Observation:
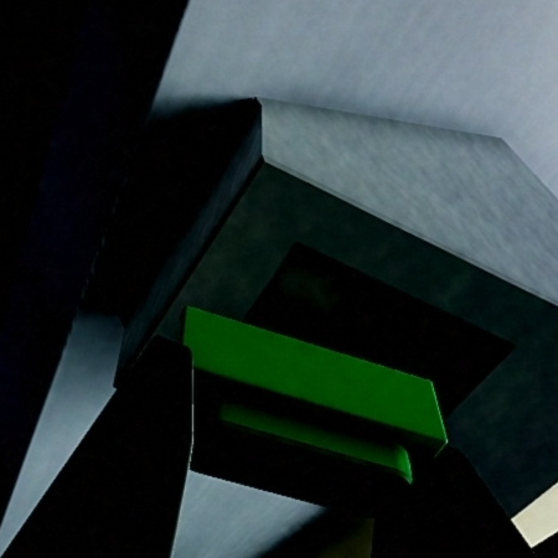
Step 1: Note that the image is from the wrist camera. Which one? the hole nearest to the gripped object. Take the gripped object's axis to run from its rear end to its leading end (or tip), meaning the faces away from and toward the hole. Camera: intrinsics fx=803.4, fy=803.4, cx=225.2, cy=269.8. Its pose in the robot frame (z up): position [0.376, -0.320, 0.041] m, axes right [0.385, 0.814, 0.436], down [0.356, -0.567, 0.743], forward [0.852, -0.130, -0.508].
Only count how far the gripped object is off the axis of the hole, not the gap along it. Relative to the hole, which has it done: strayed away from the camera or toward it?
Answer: toward

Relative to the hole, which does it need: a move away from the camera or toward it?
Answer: away

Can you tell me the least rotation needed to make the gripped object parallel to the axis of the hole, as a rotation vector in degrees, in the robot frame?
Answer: [-1, -1, -1]

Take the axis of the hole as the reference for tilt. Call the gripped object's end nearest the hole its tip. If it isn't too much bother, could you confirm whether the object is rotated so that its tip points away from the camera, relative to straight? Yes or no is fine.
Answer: No

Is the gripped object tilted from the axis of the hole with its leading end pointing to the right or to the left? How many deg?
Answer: Right, 1°

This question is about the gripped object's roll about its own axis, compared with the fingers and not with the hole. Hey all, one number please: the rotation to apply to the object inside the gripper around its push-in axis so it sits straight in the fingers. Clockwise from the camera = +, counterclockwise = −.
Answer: 6°

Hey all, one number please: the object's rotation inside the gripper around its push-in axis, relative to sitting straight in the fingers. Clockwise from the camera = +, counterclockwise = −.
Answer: -6°

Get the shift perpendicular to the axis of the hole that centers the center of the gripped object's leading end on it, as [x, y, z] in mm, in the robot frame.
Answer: [9.0, 5.8, 7.0]

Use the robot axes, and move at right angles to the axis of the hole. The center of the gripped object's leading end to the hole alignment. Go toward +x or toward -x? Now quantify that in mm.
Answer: +x, 9 mm

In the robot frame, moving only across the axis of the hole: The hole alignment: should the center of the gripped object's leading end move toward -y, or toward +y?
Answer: +y

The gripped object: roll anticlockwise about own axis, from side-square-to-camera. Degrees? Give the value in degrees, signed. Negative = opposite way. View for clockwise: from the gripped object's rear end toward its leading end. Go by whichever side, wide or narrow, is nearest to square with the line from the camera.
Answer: -24

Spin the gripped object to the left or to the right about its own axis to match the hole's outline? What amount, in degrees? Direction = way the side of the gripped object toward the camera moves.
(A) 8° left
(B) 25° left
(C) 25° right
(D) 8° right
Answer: D

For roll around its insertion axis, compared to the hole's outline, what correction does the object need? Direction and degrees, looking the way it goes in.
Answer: Clockwise 8°

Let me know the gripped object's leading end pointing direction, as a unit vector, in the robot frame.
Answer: [0.46, 0.29, -0.84]
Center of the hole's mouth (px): x=372, y=342
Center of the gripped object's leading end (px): x=290, y=381
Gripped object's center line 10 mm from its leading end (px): x=292, y=453
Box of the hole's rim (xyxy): [225, 240, 520, 426]
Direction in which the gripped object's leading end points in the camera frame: [0.05, -0.63, 0.78]
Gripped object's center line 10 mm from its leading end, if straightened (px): x=293, y=451
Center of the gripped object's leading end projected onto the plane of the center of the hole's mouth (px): x=287, y=303
